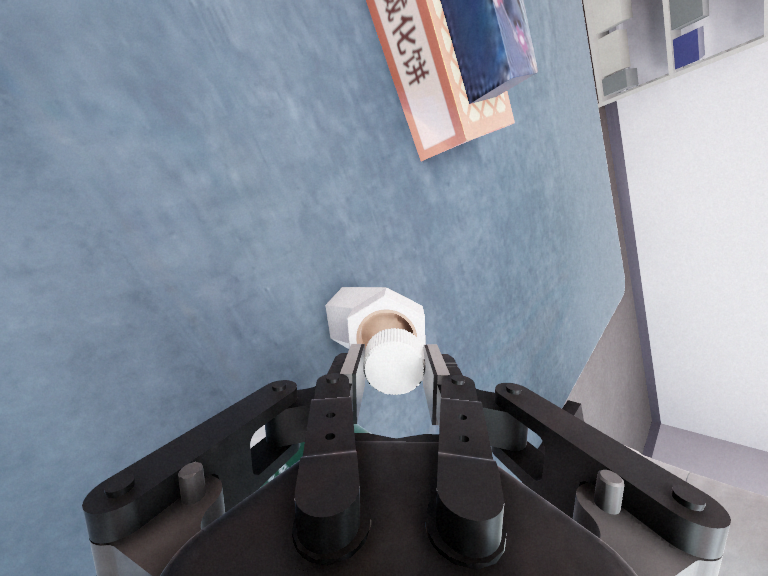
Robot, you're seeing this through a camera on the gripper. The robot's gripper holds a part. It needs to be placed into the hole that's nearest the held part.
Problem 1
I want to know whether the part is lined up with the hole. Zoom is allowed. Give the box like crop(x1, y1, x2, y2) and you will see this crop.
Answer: crop(320, 260, 470, 410)
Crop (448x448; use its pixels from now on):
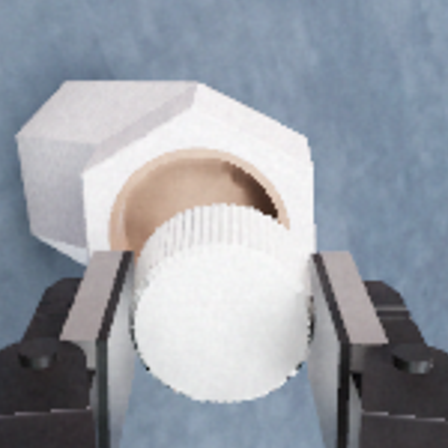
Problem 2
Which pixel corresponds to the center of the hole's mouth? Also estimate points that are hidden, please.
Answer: [198, 235]
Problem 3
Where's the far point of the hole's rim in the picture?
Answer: [191, 310]
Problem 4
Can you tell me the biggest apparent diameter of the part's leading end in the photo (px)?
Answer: 176
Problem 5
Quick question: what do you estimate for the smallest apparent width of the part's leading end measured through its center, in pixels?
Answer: 152
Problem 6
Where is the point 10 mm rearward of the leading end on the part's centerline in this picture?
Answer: [221, 315]
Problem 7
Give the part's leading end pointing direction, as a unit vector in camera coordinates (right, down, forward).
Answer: [0.04, -0.33, 0.94]
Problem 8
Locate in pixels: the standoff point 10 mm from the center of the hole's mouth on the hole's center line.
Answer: [196, 254]
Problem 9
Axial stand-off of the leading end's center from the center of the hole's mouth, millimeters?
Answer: 23.4 mm
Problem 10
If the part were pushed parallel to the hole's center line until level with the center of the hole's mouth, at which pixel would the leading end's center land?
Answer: [225, 233]
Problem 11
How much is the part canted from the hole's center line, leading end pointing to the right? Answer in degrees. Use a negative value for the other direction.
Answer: -2
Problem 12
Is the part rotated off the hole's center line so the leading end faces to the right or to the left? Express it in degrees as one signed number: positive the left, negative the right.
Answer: +2
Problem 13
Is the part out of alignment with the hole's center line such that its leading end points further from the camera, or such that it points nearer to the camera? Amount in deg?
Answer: 7° nearer
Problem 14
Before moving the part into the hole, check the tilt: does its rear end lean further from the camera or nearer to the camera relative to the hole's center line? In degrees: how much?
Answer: 7° further
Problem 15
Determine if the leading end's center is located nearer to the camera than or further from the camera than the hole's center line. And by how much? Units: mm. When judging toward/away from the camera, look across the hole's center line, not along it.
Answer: 1.1 mm nearer
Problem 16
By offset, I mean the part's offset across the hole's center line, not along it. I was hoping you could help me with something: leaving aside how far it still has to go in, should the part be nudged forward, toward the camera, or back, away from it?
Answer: back
